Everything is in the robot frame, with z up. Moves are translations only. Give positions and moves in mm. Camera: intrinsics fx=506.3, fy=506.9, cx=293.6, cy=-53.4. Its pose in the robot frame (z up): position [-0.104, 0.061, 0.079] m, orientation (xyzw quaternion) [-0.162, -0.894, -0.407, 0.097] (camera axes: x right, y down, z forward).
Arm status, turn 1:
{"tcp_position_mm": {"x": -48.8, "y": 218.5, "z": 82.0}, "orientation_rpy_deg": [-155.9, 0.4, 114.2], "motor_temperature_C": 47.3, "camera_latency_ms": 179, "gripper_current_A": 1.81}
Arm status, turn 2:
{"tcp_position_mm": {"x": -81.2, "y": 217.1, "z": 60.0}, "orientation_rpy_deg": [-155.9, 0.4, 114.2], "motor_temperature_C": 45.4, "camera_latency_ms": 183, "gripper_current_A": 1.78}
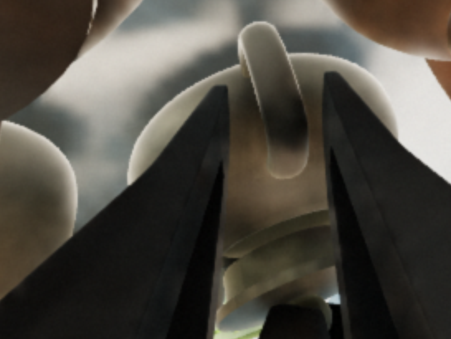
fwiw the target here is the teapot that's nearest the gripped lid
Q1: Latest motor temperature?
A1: 45.4 C
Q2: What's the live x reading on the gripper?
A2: -81.2 mm
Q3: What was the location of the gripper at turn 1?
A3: {"x": -48.8, "y": 218.5, "z": 82.0}
